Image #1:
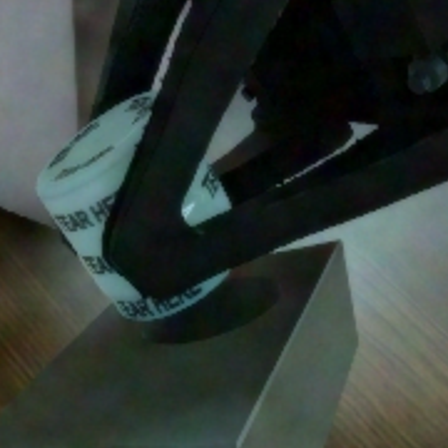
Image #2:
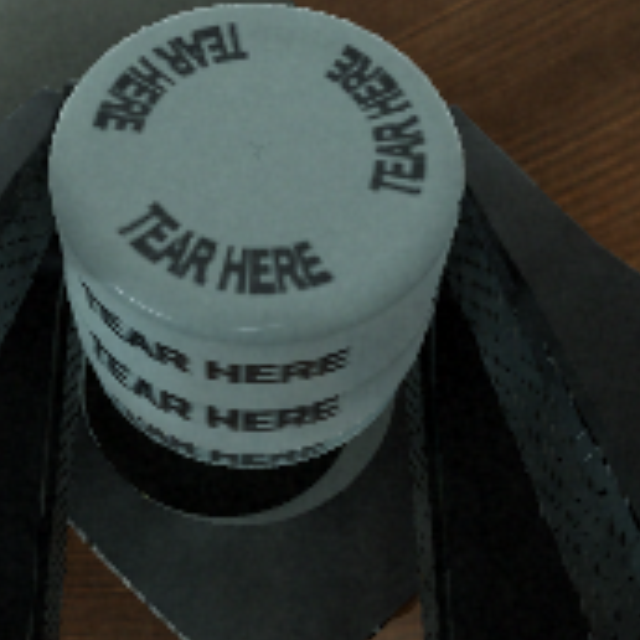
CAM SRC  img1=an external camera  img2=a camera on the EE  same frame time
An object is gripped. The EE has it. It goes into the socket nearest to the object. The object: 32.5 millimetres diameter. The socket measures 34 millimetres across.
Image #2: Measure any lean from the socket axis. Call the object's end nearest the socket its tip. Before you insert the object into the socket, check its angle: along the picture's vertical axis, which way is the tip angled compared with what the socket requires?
Down
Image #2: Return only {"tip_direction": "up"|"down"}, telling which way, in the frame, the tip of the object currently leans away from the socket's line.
{"tip_direction": "down"}
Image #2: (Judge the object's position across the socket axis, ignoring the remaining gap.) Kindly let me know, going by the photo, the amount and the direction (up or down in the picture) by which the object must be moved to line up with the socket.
Down, 4.4 mm
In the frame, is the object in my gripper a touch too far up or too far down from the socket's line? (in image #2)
up
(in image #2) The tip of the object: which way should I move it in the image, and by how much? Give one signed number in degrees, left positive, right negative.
6°
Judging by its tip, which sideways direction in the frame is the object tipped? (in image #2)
Right
